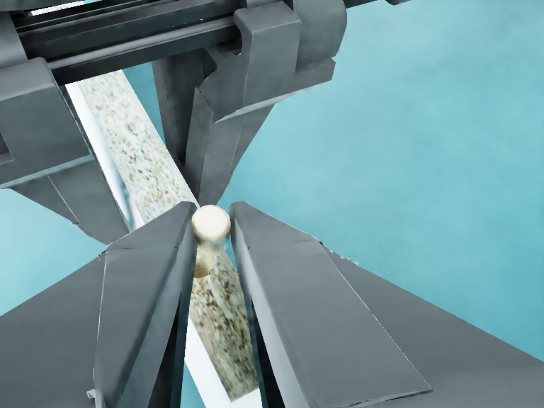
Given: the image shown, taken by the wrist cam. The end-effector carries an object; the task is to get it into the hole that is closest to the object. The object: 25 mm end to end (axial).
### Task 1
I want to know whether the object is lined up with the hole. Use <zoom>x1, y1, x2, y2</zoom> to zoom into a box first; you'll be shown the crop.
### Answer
<zoom>100, 100, 300, 300</zoom>
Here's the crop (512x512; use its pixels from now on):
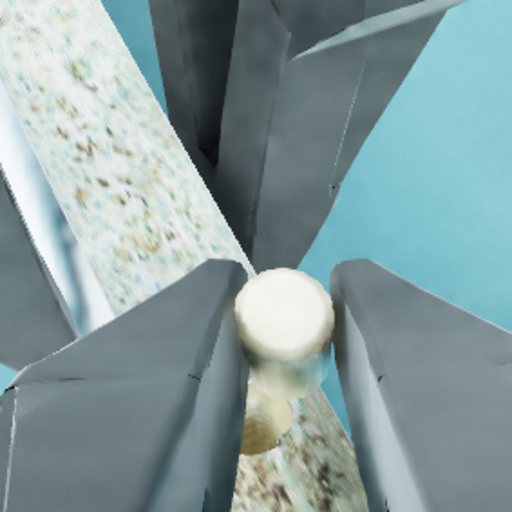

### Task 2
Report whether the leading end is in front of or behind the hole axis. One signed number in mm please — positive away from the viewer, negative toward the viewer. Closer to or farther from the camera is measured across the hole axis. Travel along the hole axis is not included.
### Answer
0.5

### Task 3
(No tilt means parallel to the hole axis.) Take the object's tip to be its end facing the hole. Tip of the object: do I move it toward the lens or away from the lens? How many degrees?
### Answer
Toward the lens, 24°

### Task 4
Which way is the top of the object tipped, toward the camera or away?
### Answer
toward

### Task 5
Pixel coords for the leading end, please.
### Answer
[287, 362]

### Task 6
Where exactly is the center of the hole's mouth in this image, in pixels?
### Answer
[252, 418]

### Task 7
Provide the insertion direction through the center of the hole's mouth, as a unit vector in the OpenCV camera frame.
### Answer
[-0.07, 0.61, 0.79]

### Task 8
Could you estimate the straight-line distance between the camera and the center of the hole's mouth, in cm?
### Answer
13.6 cm

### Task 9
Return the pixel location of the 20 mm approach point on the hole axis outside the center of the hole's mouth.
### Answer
[242, 299]

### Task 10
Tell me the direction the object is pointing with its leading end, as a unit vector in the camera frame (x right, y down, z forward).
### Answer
[-0.10, 0.24, 0.97]

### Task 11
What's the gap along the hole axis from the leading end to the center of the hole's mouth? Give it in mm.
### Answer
8.7 mm

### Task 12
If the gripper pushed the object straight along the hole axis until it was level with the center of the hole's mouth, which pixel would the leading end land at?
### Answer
[289, 411]
